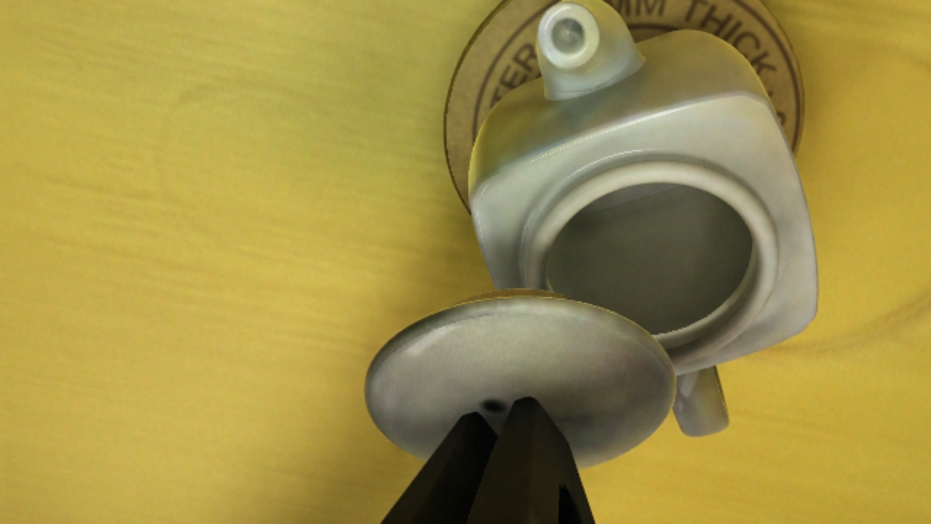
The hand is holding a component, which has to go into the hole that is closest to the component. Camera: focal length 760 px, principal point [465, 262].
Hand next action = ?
Tilt the component's back end 2.2 degrees to the left and 14.2 degrees toward the viewer, pivoting on its leading end. Shift the component 26 mm to the right and 6 mm toward the viewer. Then slide it straight in.
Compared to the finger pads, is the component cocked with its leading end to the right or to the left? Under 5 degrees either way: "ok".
ok
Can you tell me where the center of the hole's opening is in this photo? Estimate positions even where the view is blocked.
[651, 277]
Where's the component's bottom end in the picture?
[516, 349]
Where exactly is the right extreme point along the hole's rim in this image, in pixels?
[762, 270]
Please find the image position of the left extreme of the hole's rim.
[544, 284]
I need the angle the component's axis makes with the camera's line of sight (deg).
53.9 degrees
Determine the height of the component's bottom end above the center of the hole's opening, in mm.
12 mm
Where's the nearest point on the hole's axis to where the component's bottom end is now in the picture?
[658, 314]
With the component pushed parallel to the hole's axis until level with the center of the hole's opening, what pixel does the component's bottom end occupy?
[518, 312]
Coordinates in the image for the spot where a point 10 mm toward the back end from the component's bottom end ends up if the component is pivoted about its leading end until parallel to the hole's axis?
[514, 385]
